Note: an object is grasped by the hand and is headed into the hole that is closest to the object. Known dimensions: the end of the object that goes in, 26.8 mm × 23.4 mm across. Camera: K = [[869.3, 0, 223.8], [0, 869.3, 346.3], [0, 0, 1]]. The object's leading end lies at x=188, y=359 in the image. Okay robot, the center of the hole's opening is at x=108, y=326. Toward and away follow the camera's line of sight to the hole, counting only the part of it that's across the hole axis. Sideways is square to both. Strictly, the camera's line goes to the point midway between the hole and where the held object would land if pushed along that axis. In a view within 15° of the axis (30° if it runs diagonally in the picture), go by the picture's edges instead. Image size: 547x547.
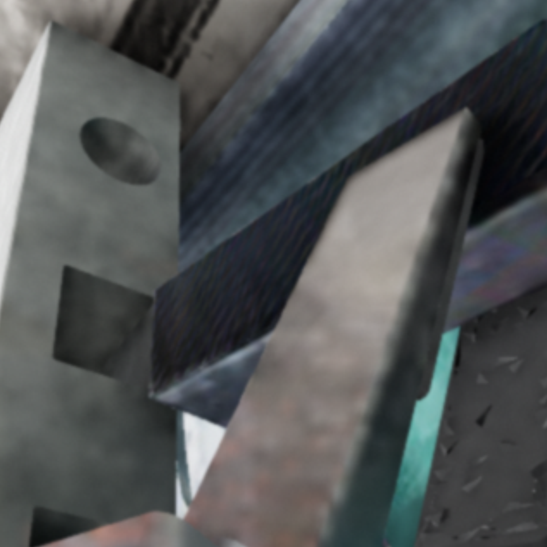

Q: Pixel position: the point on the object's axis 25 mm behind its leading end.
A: x=272, y=313

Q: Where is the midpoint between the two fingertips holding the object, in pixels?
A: x=474, y=233

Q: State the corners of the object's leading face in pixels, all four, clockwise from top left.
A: x=152, y=288, x=225, y=326, x=224, y=431, x=146, y=398

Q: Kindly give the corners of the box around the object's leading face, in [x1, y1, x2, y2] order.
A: [146, 288, 225, 431]

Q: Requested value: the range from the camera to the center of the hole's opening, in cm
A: 19.7 cm

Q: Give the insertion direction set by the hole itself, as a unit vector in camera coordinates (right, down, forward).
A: [-0.52, 0.55, 0.66]

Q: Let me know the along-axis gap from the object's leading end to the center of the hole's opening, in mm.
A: 11.2

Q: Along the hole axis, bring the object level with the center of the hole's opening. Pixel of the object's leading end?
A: x=164, y=386

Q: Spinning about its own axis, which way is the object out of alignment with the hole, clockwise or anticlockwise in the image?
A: It's out anticlockwise.

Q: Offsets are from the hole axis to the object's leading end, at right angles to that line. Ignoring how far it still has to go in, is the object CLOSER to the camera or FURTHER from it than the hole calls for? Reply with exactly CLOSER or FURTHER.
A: CLOSER

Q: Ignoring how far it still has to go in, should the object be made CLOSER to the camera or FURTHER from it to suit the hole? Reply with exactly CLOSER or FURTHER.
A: FURTHER

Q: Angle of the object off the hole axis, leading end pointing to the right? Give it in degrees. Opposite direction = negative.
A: -14

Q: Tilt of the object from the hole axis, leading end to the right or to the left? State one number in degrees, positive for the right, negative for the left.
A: -14

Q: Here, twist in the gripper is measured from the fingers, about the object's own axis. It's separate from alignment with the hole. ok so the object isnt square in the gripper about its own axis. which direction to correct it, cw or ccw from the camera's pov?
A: cw

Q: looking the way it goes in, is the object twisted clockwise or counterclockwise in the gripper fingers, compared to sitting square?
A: counterclockwise

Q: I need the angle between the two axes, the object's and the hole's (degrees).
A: 14
